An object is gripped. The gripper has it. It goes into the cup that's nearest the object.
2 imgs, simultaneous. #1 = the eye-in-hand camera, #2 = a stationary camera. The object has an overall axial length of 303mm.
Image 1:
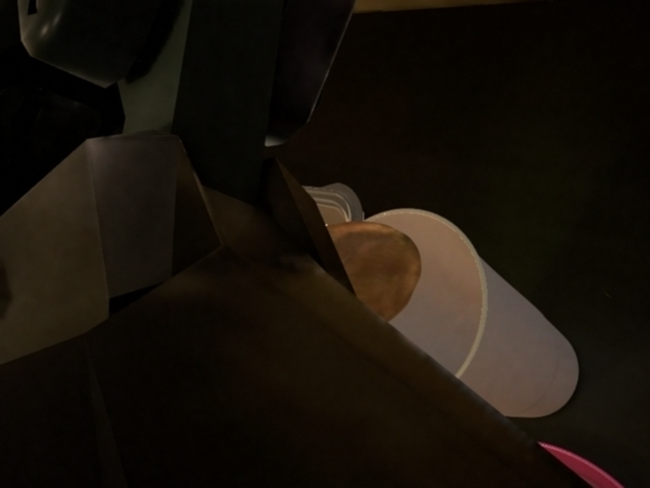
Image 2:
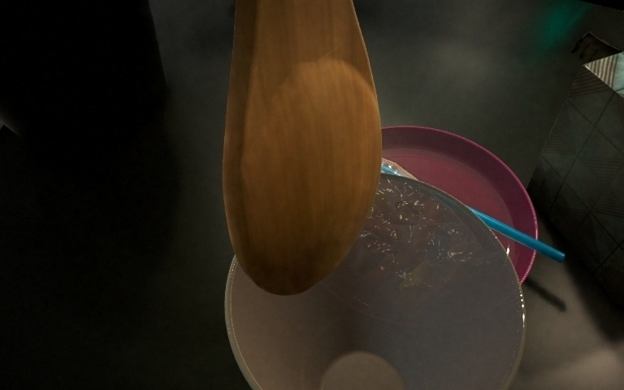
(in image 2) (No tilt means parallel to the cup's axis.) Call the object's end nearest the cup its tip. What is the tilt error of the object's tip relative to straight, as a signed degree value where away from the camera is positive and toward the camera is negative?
-12°

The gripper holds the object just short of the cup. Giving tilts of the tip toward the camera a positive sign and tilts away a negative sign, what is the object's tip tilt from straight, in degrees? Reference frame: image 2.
+12°

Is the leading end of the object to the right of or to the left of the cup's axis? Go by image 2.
left

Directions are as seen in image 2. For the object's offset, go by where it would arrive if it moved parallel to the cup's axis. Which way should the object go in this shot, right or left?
It should go right.
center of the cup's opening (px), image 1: (388, 307)
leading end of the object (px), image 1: (410, 287)
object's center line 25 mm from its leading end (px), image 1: (383, 283)
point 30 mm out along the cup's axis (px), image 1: (350, 291)
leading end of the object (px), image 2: (315, 277)
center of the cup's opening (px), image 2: (368, 285)
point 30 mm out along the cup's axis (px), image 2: (371, 239)
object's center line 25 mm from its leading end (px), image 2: (307, 222)
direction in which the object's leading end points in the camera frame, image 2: [0.09, 0.75, 0.66]
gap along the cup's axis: 8.0 mm
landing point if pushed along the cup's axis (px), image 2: (317, 287)
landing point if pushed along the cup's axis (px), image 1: (419, 291)

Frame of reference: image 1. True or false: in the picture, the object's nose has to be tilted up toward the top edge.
False

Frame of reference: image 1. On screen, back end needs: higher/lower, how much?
Higher, 8°
